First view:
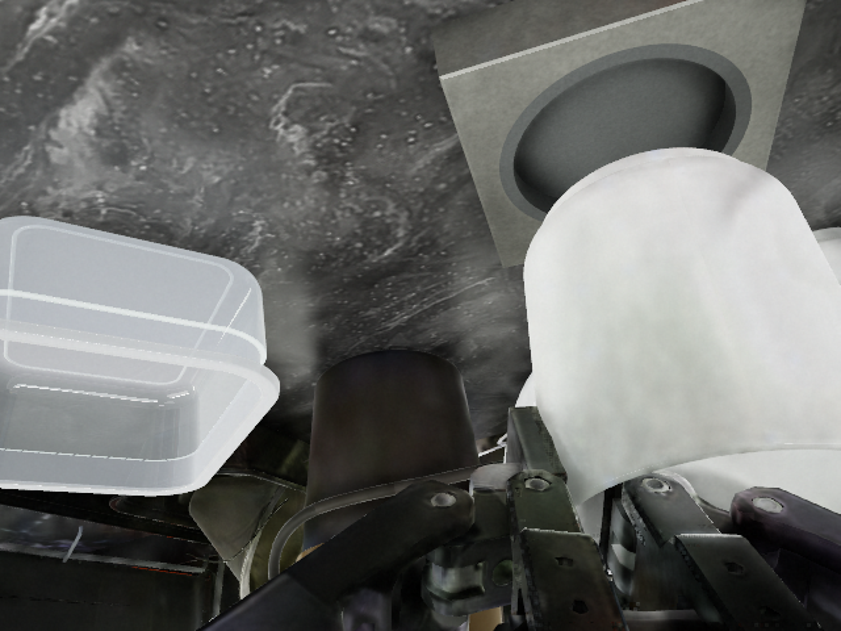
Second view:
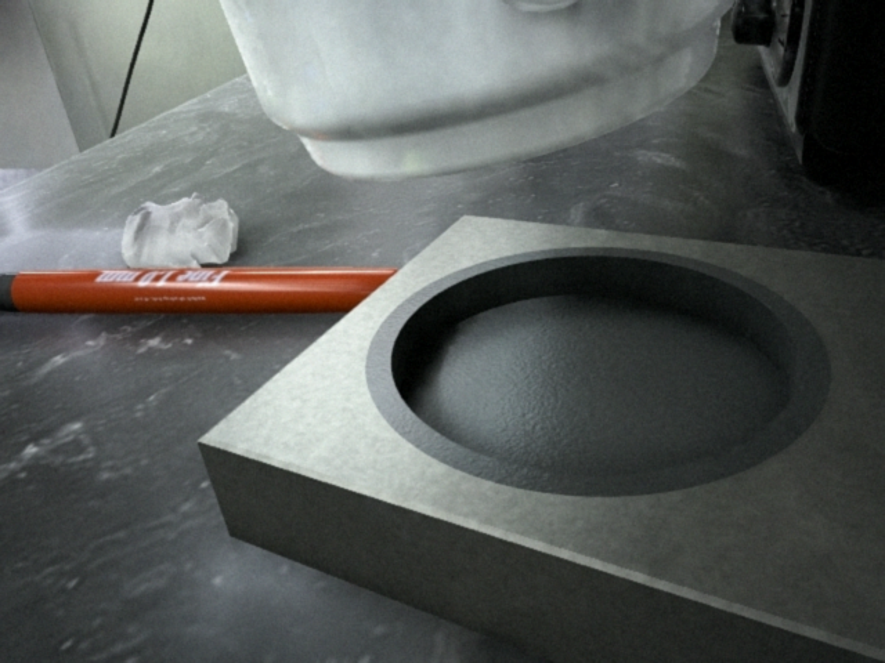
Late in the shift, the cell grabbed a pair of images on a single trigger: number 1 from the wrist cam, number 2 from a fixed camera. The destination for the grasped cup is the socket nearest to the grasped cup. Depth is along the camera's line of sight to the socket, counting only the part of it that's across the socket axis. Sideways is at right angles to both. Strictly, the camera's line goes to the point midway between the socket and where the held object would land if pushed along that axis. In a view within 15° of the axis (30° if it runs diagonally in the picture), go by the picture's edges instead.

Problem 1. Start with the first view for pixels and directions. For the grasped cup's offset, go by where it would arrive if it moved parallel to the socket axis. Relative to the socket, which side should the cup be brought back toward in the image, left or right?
Right
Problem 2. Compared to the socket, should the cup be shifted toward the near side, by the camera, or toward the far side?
Toward the far side, 13.2 mm.
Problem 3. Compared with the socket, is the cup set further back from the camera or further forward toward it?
Further forward
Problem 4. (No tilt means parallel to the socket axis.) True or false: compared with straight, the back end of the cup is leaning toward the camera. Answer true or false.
true
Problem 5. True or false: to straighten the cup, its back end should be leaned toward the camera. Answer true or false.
false
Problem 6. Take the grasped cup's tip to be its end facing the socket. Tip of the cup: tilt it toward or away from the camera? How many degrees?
Toward, 9°
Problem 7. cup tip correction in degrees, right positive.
-2
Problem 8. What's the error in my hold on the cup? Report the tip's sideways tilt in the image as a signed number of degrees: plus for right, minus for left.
2°
